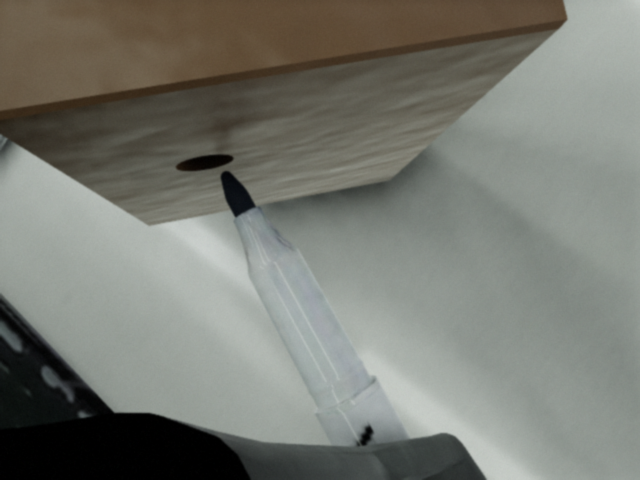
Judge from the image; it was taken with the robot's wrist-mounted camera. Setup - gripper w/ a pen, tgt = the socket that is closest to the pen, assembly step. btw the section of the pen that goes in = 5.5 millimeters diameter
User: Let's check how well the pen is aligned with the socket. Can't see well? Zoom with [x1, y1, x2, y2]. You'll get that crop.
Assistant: [110, 50, 410, 350]
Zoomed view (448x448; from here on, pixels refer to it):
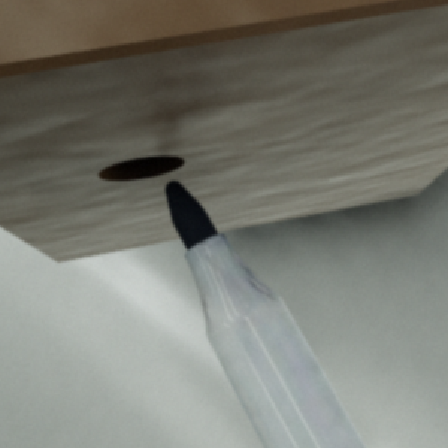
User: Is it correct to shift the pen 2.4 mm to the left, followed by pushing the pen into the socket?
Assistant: Not yet. Tilt the pen's rear end 17° to the left and 3° further from the camera, pivoting on its leading end. Then make that move, and push it straight in.
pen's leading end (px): [169, 182]
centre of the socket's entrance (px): [141, 168]
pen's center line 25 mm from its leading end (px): [295, 411]
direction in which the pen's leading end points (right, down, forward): [-0.48, -0.87, 0.07]
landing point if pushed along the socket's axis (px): [166, 163]
